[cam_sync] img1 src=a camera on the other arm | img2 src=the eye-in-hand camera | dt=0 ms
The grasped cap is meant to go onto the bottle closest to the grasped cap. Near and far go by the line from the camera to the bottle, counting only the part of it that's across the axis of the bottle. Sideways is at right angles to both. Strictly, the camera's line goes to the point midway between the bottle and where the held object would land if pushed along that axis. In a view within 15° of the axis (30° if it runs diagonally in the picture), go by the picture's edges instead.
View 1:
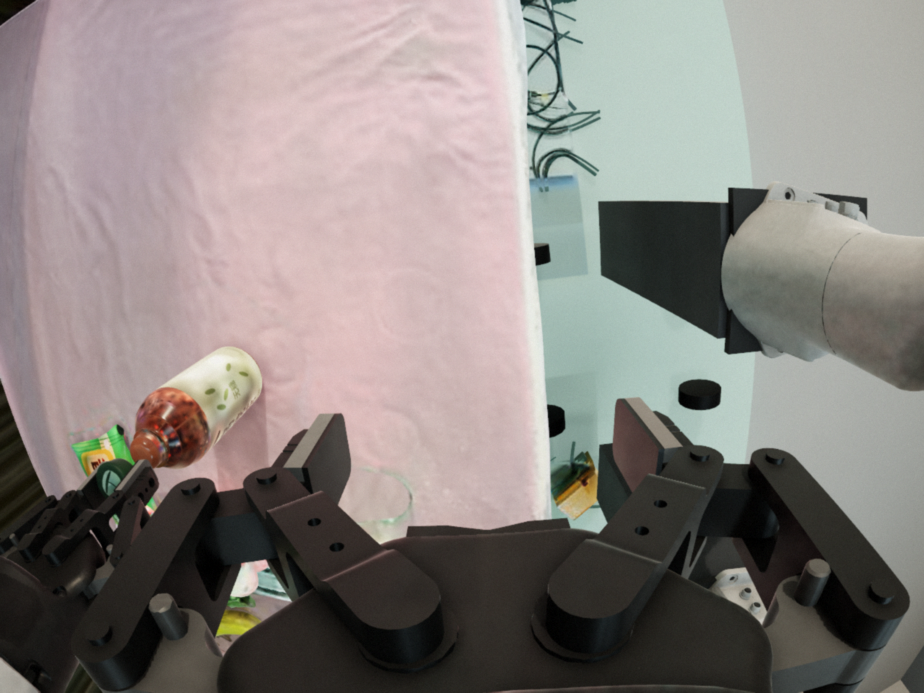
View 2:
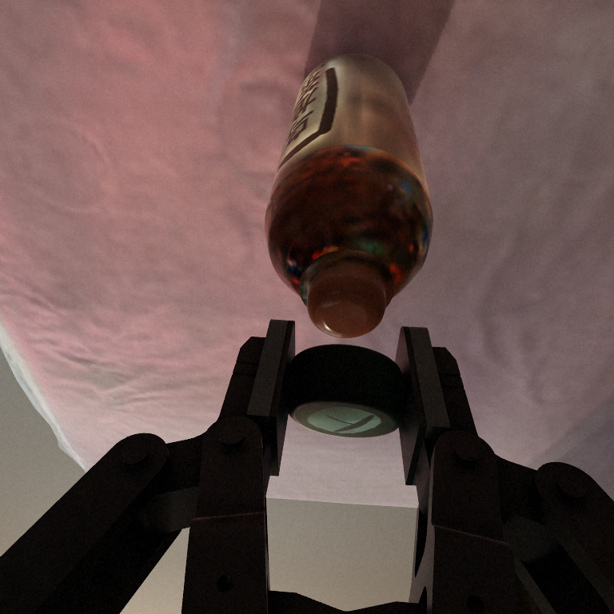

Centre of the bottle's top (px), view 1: (140, 457)
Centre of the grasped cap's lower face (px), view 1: (125, 478)
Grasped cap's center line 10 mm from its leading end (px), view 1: (116, 482)
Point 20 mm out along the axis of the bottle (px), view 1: (125, 470)
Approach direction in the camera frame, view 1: [-0.01, -0.29, 0.96]
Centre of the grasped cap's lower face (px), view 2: (345, 367)
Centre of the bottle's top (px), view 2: (346, 318)
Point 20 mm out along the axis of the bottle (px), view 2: (346, 365)
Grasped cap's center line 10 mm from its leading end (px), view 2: (343, 400)
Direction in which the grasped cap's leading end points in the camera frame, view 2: [0.09, -0.84, 0.54]
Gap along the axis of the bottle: 23.9 mm
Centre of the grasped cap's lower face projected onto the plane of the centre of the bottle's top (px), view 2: (345, 309)
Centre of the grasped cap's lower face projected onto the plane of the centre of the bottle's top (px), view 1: (142, 462)
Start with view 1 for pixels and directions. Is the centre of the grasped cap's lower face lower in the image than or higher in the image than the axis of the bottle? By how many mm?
Lower, 3.9 mm
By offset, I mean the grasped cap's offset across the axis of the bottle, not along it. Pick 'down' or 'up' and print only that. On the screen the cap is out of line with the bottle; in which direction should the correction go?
up
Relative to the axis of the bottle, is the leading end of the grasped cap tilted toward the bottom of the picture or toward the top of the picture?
Down
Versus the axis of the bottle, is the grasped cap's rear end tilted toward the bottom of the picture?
No
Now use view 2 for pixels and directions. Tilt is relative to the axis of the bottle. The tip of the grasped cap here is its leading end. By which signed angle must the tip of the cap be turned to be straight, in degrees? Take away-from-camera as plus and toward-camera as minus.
+15°
